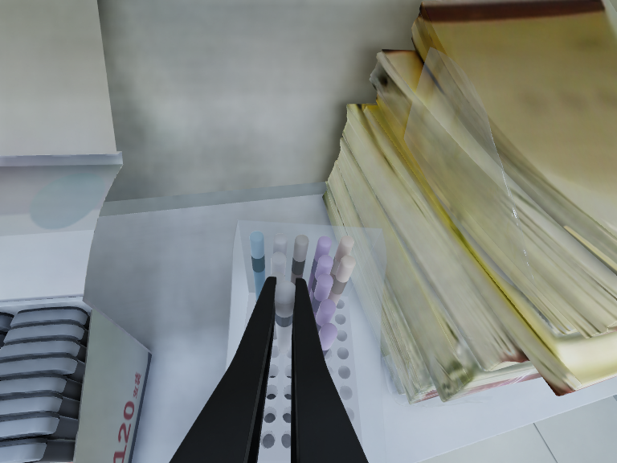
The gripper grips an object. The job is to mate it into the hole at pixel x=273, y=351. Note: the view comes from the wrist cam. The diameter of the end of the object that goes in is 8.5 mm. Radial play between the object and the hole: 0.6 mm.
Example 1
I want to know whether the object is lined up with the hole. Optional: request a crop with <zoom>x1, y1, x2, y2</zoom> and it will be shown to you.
<zoom>230, 280, 330, 380</zoom>
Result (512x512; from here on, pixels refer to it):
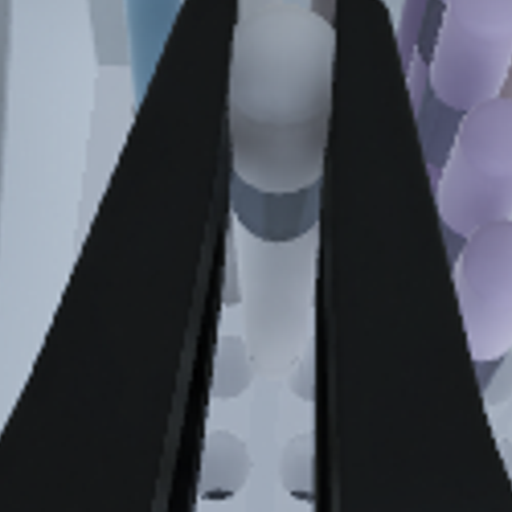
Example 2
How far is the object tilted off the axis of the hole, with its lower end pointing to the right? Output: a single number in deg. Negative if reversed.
1
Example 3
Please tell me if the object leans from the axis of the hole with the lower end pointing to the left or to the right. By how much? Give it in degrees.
Right, 1°
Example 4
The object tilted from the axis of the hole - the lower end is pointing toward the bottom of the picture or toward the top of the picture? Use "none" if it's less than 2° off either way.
Up
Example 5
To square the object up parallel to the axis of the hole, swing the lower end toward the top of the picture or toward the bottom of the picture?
Down
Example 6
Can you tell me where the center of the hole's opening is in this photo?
[224, 365]
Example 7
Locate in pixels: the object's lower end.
[274, 350]
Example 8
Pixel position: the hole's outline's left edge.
[192, 364]
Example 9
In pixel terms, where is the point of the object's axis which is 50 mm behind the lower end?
[276, 289]
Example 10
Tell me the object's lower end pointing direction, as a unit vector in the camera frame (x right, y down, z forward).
[-0.08, 0.50, 0.86]
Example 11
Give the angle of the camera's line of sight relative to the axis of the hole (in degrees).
15°
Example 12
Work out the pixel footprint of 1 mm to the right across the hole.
6.6
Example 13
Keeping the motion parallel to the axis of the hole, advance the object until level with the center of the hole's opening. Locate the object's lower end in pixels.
[272, 364]
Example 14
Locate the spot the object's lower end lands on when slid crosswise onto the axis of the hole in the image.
[224, 350]
